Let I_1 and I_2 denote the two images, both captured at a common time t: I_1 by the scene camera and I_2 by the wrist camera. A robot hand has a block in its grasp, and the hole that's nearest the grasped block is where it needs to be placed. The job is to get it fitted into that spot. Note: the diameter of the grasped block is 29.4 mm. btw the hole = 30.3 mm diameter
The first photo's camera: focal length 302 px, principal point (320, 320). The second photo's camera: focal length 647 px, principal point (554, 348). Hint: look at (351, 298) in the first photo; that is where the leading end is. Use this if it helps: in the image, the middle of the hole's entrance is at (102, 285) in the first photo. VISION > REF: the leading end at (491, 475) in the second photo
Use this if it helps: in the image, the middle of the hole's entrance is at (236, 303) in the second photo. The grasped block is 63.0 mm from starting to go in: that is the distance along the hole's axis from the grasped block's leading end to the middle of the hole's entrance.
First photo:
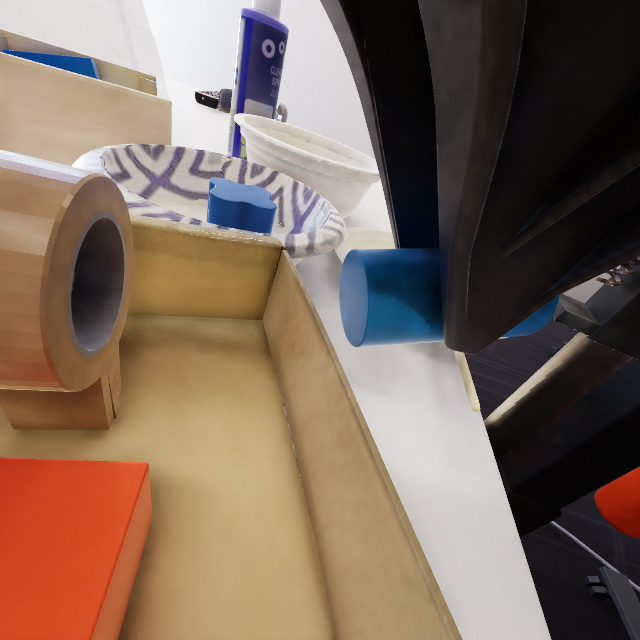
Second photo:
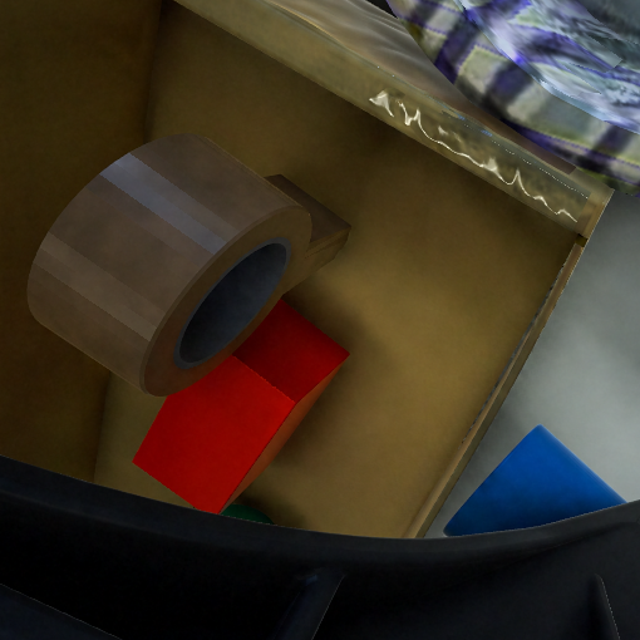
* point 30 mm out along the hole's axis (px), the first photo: (236, 303)
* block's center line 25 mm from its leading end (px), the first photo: (427, 295)
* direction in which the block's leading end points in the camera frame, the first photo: [-0.98, 0.05, -0.19]
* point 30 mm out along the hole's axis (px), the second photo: (358, 388)
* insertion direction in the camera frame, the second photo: [-0.80, -0.59, -0.10]
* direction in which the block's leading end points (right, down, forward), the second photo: [-0.74, -0.66, 0.09]
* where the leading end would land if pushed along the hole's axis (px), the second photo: (231, 293)
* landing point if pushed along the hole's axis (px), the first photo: (108, 259)
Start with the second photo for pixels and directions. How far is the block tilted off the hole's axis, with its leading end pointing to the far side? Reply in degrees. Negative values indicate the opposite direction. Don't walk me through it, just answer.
10
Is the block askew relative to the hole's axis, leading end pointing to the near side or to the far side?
far side
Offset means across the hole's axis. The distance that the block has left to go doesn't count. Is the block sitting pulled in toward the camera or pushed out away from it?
Pulled in toward the camera, 6 mm.
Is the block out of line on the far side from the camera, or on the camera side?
On the camera side, 6 mm.
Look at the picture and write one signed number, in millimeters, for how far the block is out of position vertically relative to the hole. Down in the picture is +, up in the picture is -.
-1 mm
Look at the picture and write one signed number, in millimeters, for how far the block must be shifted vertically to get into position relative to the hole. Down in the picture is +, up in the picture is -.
+1 mm
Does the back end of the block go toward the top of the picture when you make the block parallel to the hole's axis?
yes
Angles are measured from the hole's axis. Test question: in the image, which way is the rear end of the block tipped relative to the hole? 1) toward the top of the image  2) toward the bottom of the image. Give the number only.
2
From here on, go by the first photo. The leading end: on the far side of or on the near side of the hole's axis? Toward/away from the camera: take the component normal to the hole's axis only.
far side
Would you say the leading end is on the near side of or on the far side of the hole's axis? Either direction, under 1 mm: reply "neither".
far side
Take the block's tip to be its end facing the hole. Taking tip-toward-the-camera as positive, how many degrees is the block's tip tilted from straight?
-7 degrees
